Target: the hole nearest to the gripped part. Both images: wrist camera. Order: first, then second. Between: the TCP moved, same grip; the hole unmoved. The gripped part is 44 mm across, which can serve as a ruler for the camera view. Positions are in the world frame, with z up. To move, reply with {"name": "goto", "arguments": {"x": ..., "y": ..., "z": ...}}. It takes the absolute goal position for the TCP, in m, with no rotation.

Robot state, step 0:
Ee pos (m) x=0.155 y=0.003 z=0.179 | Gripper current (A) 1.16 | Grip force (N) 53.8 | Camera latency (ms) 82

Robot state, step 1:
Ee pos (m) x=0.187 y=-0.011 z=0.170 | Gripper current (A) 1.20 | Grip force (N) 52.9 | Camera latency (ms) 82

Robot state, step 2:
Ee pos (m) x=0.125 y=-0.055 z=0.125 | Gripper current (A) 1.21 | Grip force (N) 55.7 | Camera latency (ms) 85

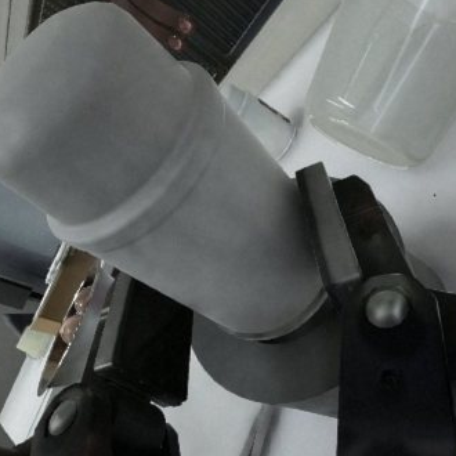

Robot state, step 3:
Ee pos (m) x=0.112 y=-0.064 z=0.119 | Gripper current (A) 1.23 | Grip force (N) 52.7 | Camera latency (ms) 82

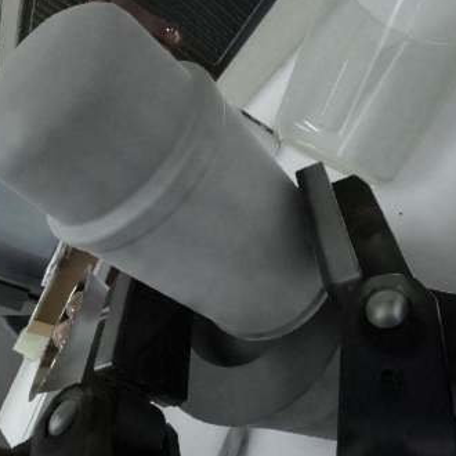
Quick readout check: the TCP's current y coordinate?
-0.064 m
